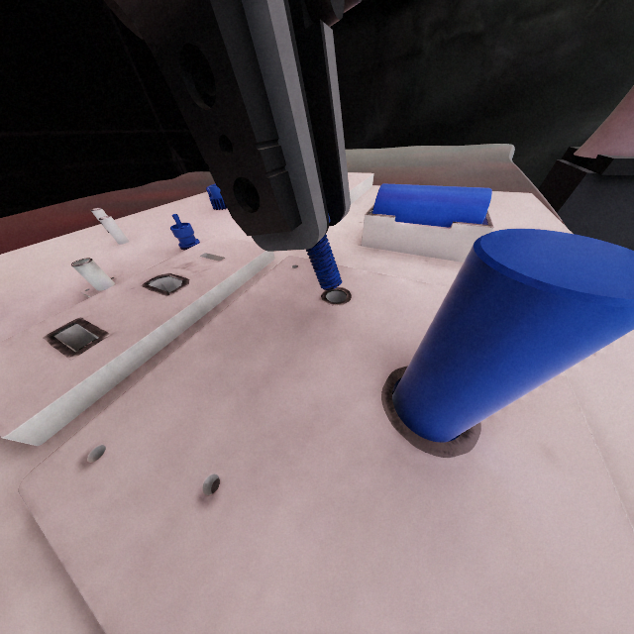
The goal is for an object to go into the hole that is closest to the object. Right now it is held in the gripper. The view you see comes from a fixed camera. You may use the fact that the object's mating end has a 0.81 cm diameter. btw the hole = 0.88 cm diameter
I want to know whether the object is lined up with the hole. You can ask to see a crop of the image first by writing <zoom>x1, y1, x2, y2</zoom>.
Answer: <zoom>260, 240, 400, 380</zoom>
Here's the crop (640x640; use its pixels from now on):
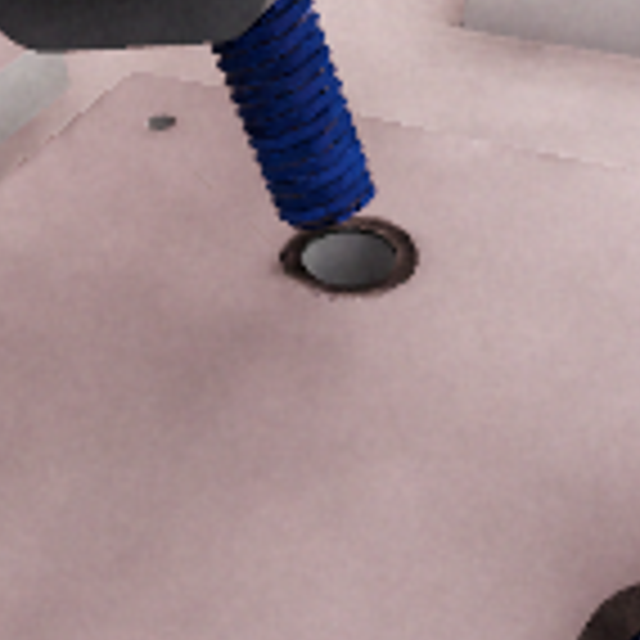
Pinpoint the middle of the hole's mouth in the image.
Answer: (349, 255)
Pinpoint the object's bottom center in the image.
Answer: (327, 203)
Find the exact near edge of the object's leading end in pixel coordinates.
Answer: (324, 229)
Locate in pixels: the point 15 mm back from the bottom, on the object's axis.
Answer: (261, 24)
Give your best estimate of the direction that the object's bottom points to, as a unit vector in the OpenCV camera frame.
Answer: [0.35, 0.76, 0.55]
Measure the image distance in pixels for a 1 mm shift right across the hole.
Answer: 10.8
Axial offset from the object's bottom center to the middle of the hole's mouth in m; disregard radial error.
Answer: 0.010 m
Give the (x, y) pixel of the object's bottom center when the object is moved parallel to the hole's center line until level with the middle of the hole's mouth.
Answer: (326, 298)
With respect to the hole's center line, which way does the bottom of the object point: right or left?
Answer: right
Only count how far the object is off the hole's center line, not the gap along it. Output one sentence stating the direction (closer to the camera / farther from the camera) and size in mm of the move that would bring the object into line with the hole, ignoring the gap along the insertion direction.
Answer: Move it 6 mm farther from the camera.
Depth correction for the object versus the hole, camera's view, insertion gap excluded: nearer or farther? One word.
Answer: farther
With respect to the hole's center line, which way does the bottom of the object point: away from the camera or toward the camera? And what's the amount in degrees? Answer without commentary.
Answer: toward, 7°
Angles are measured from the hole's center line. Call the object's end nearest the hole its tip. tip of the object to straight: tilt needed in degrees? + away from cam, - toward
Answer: +7°
